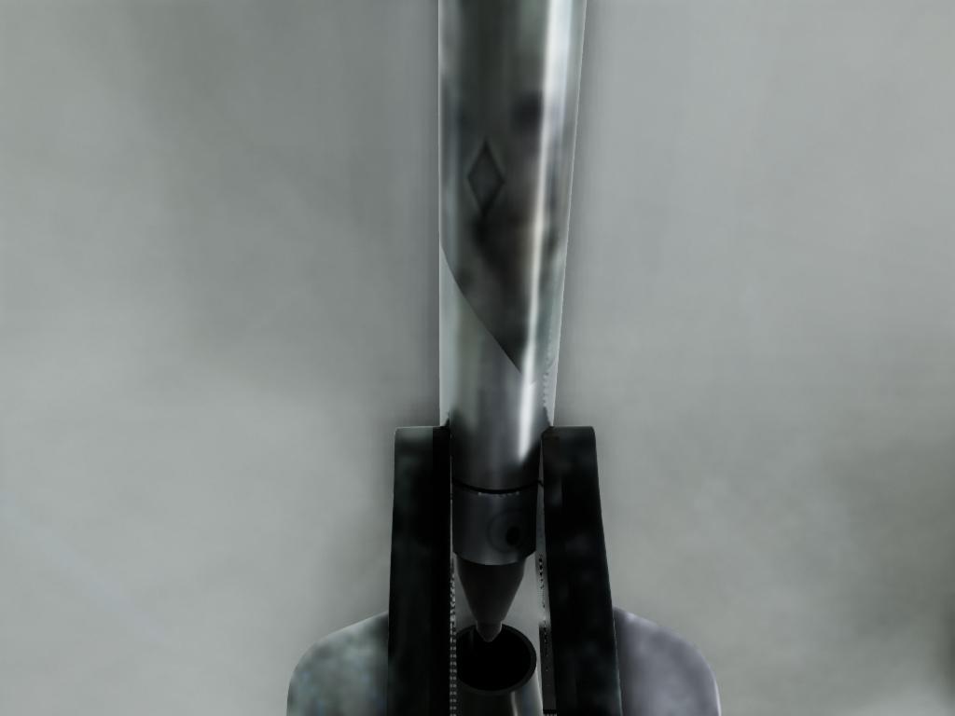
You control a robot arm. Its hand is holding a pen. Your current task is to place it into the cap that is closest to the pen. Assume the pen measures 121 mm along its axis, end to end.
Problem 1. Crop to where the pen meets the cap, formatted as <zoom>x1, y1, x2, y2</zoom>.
<zoom>370, 416, 670, 716</zoom>
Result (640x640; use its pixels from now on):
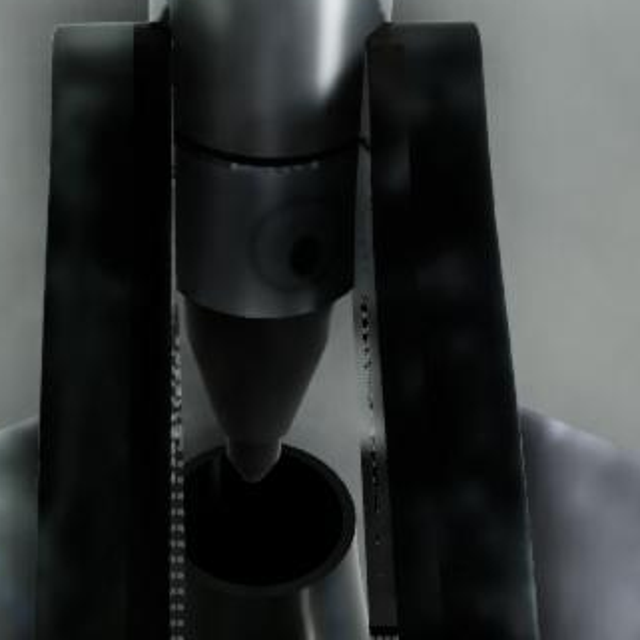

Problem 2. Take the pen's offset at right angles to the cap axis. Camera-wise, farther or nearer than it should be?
Nearer

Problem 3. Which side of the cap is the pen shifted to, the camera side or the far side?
The camera side, 2.5 mm.

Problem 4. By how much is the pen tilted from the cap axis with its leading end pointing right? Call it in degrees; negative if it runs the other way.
-1

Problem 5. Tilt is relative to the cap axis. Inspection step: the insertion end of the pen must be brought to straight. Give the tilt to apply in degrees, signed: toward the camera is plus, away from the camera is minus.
2°

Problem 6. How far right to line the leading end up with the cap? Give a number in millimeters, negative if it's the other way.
0.4

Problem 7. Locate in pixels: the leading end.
(252, 476)

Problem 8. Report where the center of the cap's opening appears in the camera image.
(256, 515)

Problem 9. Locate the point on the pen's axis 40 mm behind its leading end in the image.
(268, 46)

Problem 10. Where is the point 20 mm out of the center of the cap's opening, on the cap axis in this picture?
(259, 323)

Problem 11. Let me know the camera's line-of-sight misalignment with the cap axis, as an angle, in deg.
42°

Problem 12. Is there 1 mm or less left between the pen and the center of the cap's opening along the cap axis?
no

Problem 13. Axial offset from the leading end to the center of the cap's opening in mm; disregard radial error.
7.0 mm

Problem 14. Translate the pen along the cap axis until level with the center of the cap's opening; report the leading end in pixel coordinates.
(251, 541)

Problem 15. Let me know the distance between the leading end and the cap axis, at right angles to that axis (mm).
2.6 mm
